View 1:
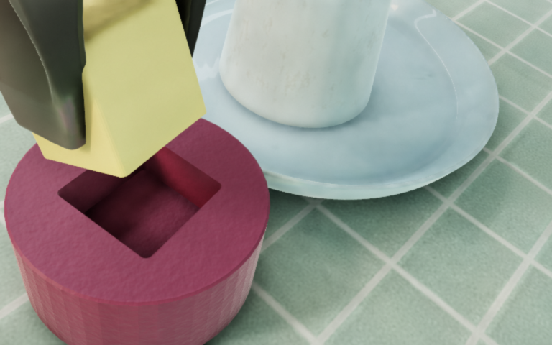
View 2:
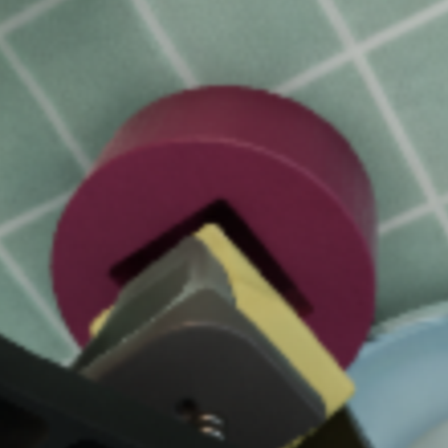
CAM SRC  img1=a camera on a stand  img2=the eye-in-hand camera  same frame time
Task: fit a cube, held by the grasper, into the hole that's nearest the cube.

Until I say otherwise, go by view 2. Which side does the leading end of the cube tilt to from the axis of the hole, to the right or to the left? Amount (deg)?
15° left

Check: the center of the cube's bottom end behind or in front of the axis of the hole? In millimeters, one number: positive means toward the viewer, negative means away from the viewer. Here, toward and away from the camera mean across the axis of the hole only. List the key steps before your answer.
View 2: leading end at [201, 329], hole at [210, 290]
View 1: leading end at [127, 134], hole at [144, 189]
Let g be the gap along the axis, d the offset away from view 2's camera, and s the offset to the right in view 2
s ≈ 0.7 mm
In view 2 it looks 8.6 mm out along the axis: 0.55 g + 0.84 d = 8.6
In view 1 it looks 15.6 mm out along the axis: 0.65 g - 0.09 d + 0.76 s = 15.6
Solving: g = 22.6 mm, d = -4.5 mm
=> 4.5

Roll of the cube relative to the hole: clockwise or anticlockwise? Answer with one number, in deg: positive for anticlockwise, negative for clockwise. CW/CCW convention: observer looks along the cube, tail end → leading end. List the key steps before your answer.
Across its leading end, its midline runs from [141, 382] to [261, 277]
Matched to the hole, that would run from [140, 380] to [262, 278]
So it's rolled about 1° anticlockwise
=> 1

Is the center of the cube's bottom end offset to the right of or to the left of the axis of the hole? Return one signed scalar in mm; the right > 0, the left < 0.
0.7

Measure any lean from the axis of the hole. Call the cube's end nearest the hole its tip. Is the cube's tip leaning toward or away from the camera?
It's leaning away from the camera.

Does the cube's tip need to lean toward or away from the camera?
It needs to lean toward the camera.
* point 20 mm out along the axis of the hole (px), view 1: [143, 144]
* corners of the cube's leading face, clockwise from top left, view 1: [41, 157], [129, 100], [211, 111], [124, 178]
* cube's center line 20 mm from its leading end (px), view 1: [101, 67]
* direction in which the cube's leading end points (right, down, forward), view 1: [0.20, 0.82, 0.53]
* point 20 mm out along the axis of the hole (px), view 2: [195, 337]
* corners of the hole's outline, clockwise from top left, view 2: [104, 270], [222, 194], [317, 310], [199, 376]
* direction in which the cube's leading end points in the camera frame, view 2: [-0.23, -0.21, 0.95]
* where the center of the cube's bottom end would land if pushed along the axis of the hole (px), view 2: [217, 276]
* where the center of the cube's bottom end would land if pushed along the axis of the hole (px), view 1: [129, 186]

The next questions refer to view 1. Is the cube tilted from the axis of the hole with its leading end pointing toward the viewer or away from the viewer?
toward

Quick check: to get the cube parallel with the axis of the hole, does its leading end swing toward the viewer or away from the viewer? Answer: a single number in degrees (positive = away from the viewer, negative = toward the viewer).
18
